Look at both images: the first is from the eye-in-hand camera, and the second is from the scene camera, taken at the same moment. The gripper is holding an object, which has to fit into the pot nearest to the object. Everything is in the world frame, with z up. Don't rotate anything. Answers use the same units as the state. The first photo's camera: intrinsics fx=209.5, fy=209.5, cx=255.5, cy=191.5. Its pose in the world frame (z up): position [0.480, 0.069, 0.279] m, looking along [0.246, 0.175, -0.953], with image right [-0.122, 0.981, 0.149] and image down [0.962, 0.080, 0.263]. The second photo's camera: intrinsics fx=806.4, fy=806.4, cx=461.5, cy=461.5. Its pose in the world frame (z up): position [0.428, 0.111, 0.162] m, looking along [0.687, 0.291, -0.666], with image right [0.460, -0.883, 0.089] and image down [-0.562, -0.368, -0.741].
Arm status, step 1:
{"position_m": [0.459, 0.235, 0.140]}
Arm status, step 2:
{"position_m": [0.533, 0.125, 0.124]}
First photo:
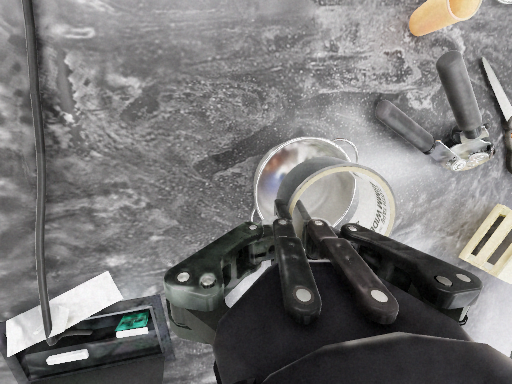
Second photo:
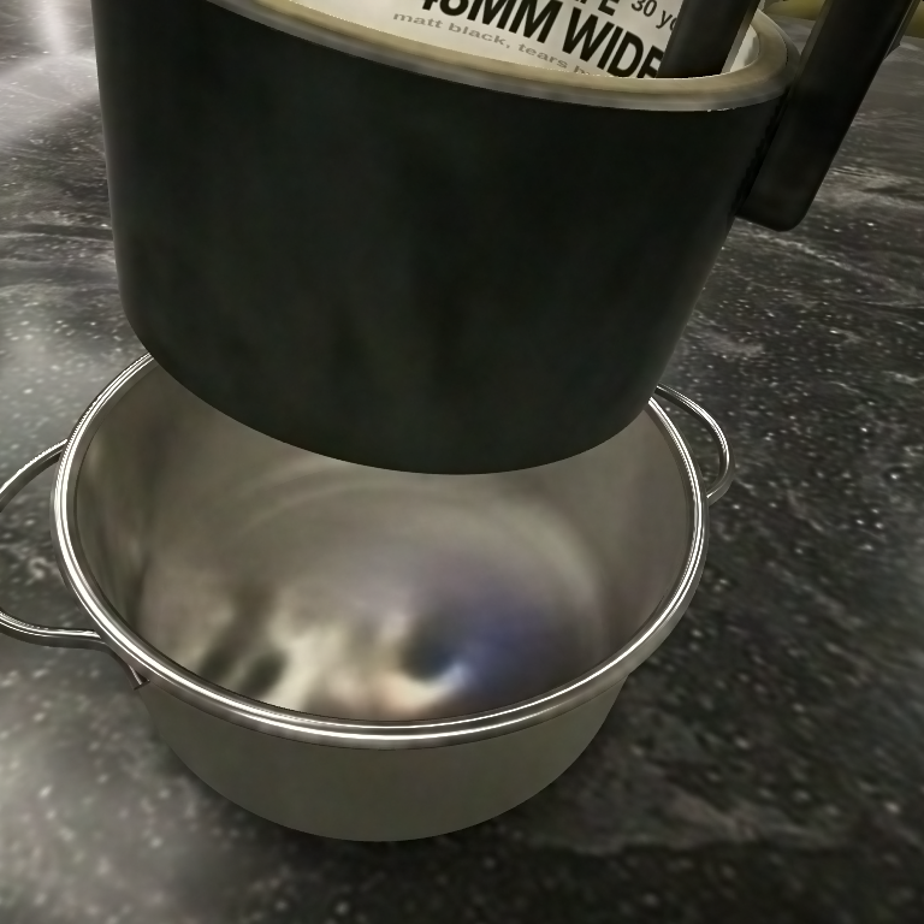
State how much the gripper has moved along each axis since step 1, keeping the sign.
[0.074, -0.110, -0.016]

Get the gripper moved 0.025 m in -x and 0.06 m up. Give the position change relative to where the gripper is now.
[-0.025, 0.000, 0.060]

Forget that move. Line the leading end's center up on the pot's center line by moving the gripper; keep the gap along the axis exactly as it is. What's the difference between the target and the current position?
[0.000, 0.001, 0.000]
